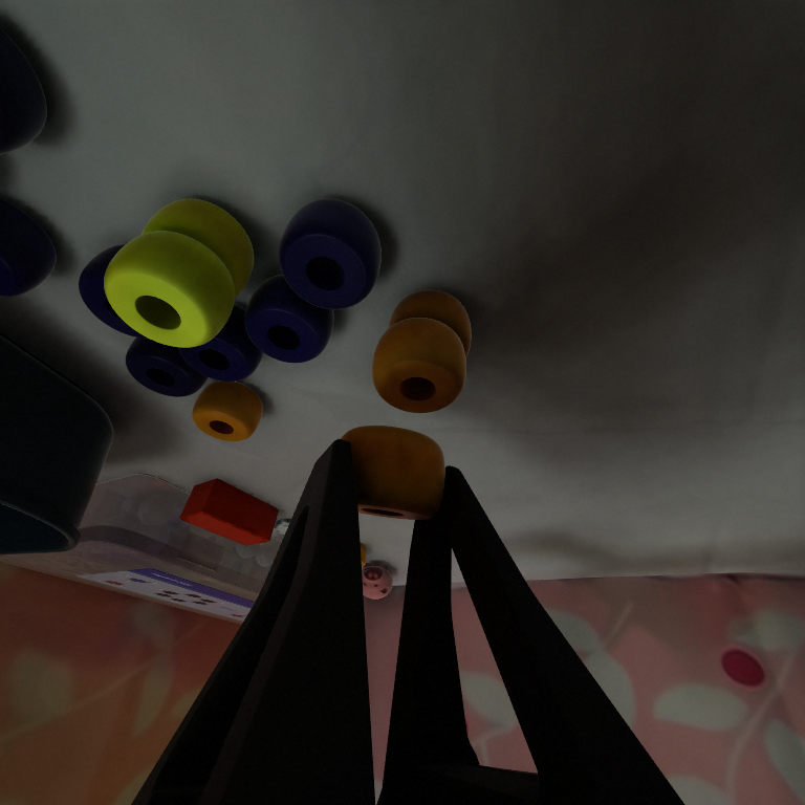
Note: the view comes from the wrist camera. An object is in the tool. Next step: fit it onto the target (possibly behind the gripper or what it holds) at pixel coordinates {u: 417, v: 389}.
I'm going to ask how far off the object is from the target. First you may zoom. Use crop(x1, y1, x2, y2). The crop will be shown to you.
crop(290, 300, 520, 530)
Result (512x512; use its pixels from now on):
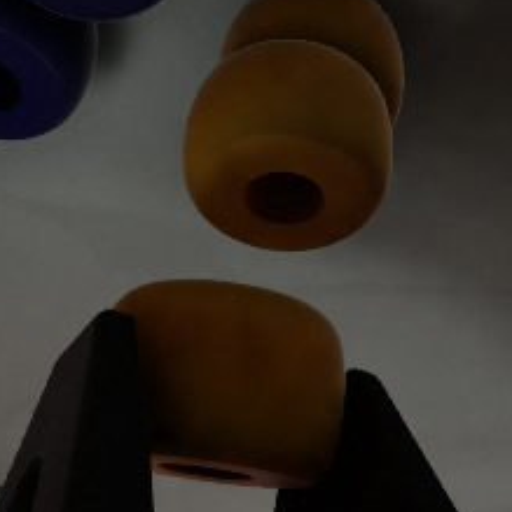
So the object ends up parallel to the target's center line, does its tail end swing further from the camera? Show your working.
If it were straight, the object would be seen about 57° from end-on
It's seen about 74° from end-on
Its tail end leans 74 - 57 = 17° further from the camera, so its leading end points nearer to the camera
Answer: no
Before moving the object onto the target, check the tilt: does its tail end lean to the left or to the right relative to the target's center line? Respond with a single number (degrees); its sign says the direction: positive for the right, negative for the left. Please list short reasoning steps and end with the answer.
Leading end at (228, 311)
10 mm back along its center line: (216, 395)
If it were straight, that would be at (219, 387)
The difference has a component of 3.4 px to the left
At about 8.96 px/mm, that's 3.4 / 8.96 = 0.4 mm
Its tail end leans asin(0.4 / 10) = 2° that way, so its leading end points to the right
Answer: -2
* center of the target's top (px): (283, 199)
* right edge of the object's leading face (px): (337, 325)
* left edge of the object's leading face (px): (119, 297)
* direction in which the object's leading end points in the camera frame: [0.13, -0.92, 0.38]
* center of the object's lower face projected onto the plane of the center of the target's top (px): (241, 193)
